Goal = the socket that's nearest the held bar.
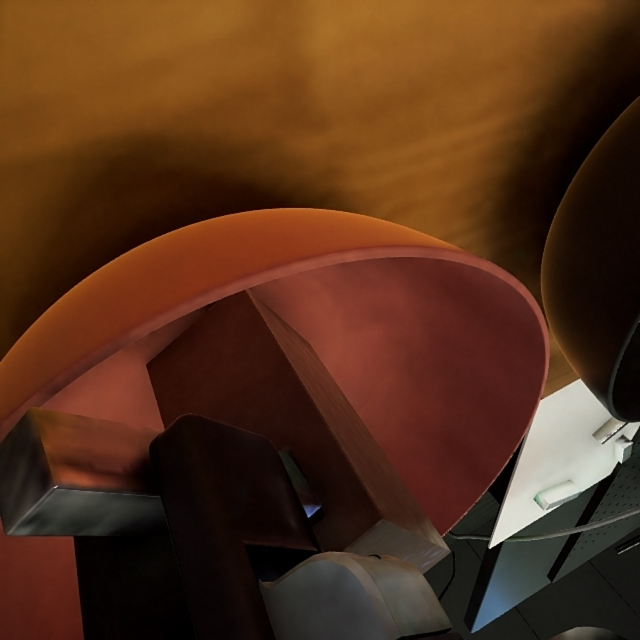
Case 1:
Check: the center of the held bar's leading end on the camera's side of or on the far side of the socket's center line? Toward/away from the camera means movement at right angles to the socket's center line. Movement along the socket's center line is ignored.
camera's side

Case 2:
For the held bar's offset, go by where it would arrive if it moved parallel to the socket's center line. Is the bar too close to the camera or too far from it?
Too close

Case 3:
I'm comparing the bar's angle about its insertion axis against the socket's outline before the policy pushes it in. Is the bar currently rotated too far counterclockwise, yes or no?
Yes.

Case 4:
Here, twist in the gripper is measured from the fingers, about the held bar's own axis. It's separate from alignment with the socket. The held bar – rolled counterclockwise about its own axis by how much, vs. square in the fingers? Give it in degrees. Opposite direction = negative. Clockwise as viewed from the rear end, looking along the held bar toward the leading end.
6

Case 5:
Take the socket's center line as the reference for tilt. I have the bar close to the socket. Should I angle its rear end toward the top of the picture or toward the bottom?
Top

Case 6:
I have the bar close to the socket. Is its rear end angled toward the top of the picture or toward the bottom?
Bottom

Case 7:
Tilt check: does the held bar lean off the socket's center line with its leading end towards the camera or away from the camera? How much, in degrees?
away, 3°

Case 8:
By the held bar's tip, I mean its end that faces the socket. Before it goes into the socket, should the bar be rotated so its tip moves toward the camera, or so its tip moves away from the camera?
It should be rotated so its tip moves toward the camera.
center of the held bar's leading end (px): (290, 492)
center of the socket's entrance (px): (280, 498)
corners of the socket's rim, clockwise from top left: (240, 483), (288, 443), (325, 516), (271, 560)
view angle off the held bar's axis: 33°
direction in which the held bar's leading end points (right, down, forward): [0.50, 0.33, 0.80]
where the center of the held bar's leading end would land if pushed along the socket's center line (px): (299, 496)
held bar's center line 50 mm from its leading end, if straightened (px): (94, 407)
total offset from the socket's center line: 5.0 mm
